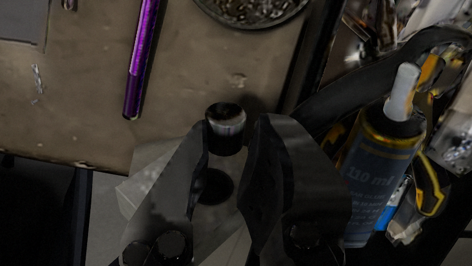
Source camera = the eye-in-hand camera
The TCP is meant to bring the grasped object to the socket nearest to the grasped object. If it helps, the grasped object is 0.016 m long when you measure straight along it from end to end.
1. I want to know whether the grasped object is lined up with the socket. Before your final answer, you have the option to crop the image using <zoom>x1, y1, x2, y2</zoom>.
<zoom>130, 106, 290, 266</zoom>
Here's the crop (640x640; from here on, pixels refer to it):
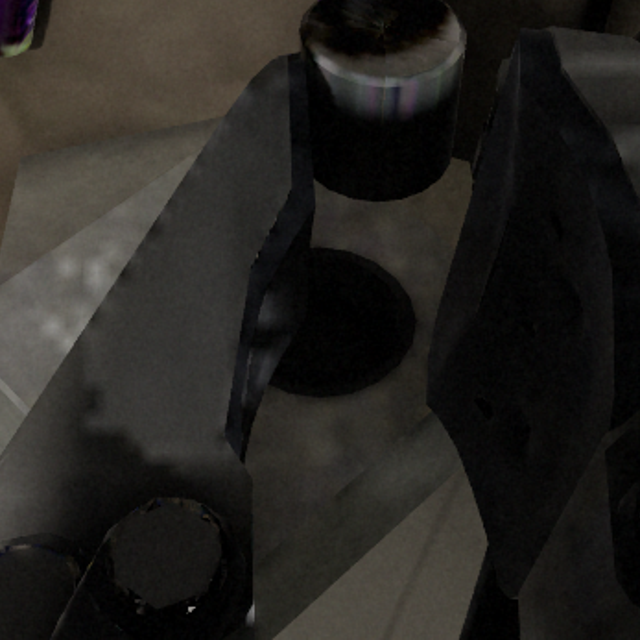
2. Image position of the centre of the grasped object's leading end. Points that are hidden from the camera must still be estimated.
(374, 150)
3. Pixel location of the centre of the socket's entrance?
(319, 318)
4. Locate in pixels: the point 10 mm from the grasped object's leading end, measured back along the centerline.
(381, 75)
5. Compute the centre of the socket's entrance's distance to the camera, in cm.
18.4 cm
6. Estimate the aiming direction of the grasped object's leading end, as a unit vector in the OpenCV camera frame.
[-0.09, 0.69, 0.72]
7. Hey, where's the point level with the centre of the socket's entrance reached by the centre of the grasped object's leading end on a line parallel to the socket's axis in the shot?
(352, 346)
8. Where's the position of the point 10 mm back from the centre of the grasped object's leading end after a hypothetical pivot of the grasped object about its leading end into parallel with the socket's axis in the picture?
(382, 79)
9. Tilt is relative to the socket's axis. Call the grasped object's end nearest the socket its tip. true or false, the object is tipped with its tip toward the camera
true
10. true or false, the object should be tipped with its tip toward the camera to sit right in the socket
false
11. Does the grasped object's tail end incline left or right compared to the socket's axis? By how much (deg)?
0°
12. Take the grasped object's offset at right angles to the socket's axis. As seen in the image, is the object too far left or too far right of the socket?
Too far right
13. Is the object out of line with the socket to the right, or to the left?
right
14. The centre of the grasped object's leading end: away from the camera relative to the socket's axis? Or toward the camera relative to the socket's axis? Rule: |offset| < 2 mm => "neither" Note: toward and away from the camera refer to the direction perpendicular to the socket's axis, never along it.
toward
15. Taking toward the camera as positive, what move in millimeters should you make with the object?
-3 mm
